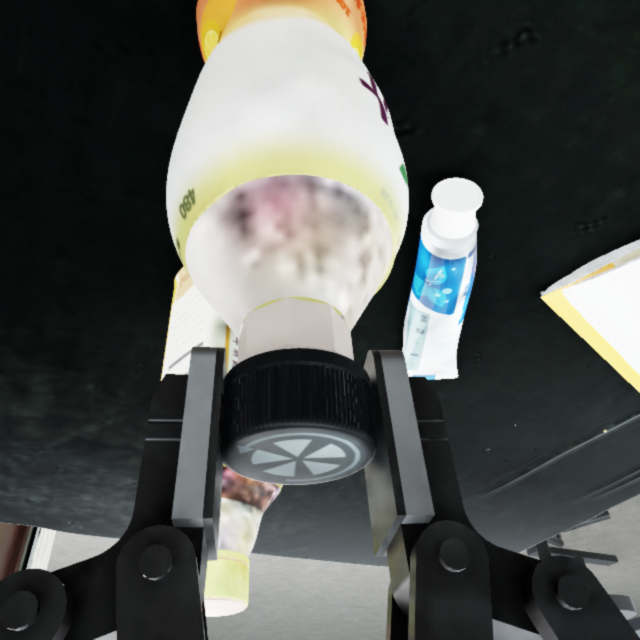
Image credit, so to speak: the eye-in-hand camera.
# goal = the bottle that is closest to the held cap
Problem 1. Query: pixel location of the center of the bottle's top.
(296, 379)

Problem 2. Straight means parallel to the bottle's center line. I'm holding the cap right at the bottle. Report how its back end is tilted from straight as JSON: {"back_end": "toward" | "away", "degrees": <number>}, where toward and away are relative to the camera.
{"back_end": "away", "degrees": 4}

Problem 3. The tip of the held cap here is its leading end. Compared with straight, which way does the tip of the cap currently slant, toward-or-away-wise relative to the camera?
Toward the camera

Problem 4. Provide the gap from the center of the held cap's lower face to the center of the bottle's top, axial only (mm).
2.0 mm

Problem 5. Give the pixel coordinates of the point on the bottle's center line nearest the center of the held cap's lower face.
(296, 387)

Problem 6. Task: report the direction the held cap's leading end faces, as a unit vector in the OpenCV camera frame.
[-0.04, -0.81, 0.58]

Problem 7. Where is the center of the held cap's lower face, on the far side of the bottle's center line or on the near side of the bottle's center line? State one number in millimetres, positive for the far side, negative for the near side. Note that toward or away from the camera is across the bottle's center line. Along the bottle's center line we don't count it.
0.0

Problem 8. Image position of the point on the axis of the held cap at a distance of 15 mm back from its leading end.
(298, 453)

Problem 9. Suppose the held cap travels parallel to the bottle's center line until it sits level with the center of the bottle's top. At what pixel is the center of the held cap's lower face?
(296, 379)

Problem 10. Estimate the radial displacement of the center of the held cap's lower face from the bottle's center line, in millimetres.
0.1 mm
